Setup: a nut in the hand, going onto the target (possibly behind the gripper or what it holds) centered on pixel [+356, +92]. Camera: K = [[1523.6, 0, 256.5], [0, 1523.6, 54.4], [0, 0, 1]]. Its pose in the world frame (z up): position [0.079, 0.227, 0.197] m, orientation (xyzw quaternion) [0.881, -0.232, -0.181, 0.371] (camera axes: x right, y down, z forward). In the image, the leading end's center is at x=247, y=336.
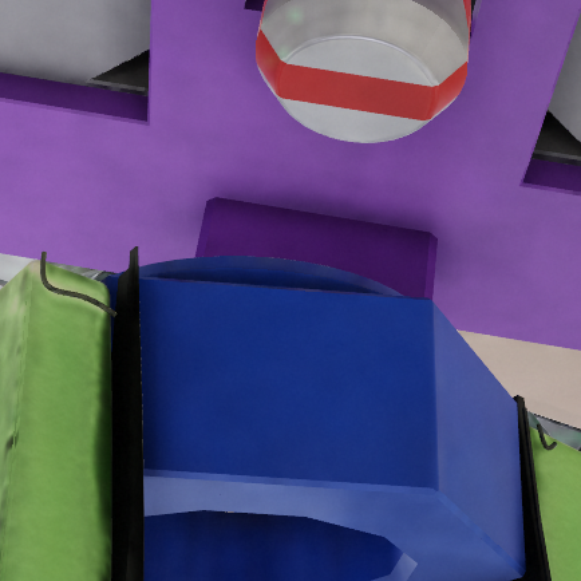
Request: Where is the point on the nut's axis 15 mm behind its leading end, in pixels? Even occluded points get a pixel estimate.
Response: x=239, y=550

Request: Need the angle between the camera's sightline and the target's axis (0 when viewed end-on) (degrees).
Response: 50°

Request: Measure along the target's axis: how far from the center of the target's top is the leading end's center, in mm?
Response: 16.9 mm

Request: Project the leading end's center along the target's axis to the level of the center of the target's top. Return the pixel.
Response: x=280, y=150

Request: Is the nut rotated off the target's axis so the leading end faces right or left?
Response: Left

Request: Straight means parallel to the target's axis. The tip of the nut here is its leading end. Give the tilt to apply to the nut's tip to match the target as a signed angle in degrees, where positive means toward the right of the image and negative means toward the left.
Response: +7°

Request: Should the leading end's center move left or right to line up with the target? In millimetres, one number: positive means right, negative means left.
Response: 5.0

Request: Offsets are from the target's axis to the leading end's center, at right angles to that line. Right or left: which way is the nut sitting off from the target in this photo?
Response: left

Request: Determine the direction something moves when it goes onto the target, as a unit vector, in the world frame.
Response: [0.00, 0.00, -1.00]

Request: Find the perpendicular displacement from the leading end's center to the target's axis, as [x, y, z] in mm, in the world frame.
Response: [9.0, 3.6, 0.0]

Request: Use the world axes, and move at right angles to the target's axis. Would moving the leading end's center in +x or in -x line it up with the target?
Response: +x

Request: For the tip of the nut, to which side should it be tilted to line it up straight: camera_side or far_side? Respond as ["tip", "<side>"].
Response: ["tip", "far_side"]

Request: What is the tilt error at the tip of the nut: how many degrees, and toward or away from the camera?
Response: 8° toward the camera

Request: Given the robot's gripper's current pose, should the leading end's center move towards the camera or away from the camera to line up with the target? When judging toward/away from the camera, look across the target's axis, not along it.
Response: Towards

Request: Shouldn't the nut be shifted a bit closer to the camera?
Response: Yes
